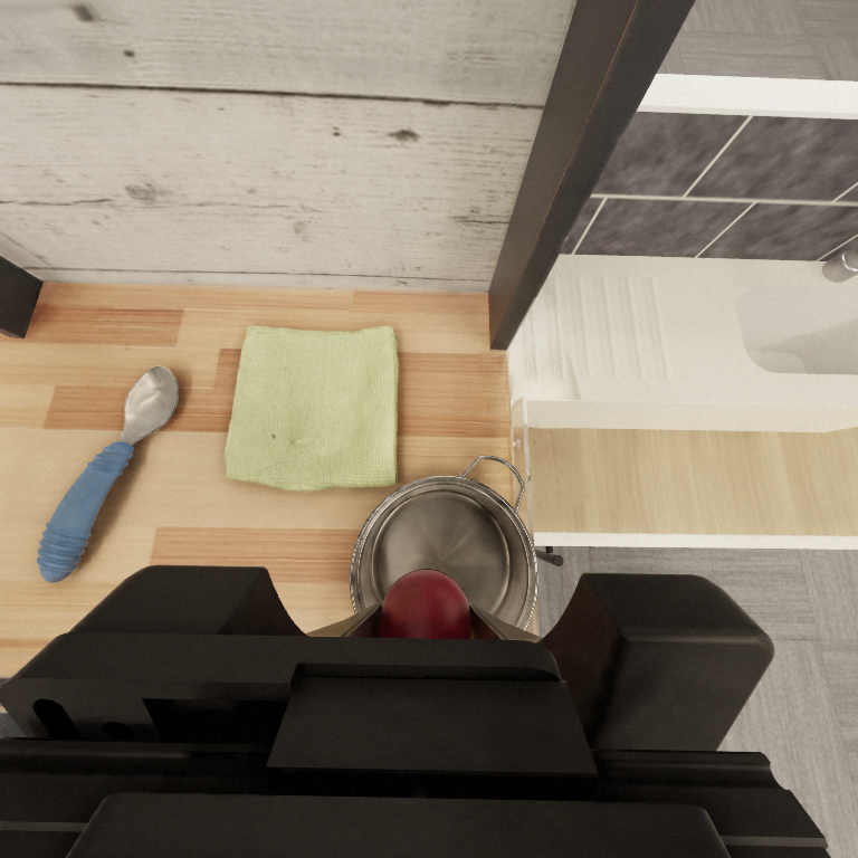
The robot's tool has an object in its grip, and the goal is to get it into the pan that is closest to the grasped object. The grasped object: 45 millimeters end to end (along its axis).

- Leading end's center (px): [424, 613]
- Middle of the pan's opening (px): [444, 571]
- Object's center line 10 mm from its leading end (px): [424, 626]
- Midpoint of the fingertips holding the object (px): [423, 612]
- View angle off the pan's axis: 10 degrees
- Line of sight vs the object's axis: 30 degrees
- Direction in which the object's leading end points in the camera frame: [0.00, -0.01, 1.00]
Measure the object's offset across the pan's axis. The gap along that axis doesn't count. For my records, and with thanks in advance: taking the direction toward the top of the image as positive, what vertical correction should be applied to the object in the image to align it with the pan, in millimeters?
+16.6 mm
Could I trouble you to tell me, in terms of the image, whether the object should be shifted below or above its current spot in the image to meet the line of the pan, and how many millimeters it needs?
Above, 16.6 mm
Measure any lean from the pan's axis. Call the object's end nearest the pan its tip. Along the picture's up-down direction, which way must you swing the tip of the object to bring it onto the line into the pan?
Downward
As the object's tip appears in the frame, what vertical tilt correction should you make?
Tip tilted down
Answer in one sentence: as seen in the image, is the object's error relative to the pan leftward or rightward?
Its error is leftward.
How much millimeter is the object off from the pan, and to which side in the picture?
10.4 mm to the left
